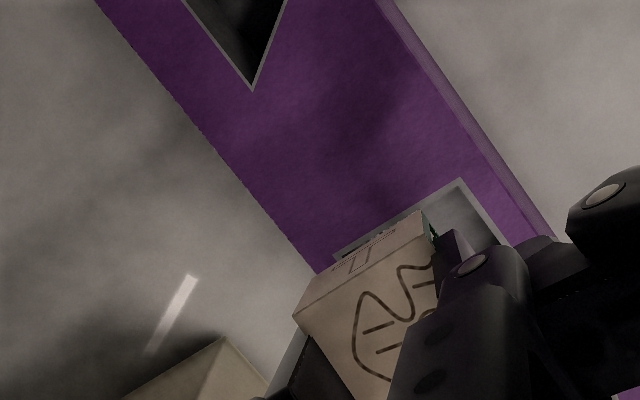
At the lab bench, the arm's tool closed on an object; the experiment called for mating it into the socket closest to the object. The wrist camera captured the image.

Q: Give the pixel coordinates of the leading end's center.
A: [400, 295]

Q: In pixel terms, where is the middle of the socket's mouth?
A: [436, 272]

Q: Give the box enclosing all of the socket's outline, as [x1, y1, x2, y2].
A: [341, 184, 534, 350]

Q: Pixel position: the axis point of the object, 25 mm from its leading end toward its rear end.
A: [398, 331]

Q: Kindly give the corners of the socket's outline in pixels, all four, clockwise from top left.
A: [341, 256], [458, 184], [534, 289], [416, 350]

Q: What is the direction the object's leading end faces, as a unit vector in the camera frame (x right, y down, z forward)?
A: [0.14, -0.15, 0.98]

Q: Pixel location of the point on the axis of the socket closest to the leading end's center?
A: [436, 310]

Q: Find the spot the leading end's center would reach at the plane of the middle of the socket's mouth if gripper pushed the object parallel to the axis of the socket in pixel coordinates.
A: [403, 258]

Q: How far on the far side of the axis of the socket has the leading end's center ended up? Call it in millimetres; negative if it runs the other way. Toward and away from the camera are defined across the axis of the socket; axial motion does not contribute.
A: -4

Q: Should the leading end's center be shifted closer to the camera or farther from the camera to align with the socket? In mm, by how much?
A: Farther, 4 mm

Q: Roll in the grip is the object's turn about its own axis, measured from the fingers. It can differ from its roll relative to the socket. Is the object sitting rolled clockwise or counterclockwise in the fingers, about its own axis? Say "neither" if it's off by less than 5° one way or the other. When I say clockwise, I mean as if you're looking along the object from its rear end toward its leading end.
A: neither

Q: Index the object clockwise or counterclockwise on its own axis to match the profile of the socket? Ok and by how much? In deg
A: Counterclockwise, 1°

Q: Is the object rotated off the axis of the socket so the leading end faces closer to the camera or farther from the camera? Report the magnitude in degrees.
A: Farther, 14°

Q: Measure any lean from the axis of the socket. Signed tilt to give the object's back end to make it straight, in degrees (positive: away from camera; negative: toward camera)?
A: +14°
